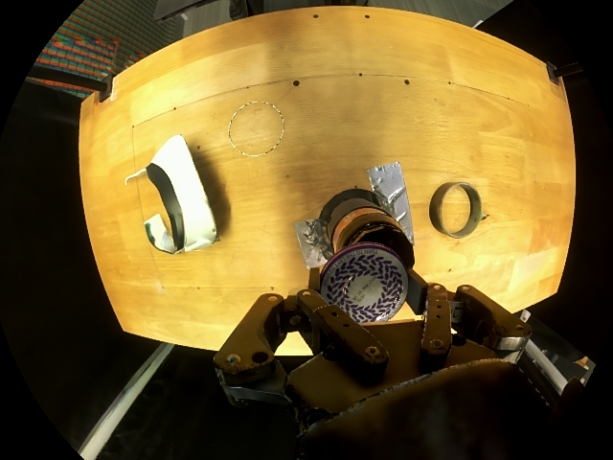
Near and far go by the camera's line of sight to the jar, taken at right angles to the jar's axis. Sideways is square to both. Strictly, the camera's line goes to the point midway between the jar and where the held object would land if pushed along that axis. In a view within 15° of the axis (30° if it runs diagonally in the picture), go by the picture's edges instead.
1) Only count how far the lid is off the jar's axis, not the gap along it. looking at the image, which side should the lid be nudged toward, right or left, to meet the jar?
right
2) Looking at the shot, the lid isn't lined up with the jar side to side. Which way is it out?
Left
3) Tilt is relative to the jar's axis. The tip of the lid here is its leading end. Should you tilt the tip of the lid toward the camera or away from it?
toward
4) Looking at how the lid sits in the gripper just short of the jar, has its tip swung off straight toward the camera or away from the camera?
Its tip has swung 3° away from the camera.
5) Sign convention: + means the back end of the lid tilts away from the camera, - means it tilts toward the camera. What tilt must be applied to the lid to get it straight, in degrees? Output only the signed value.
+3
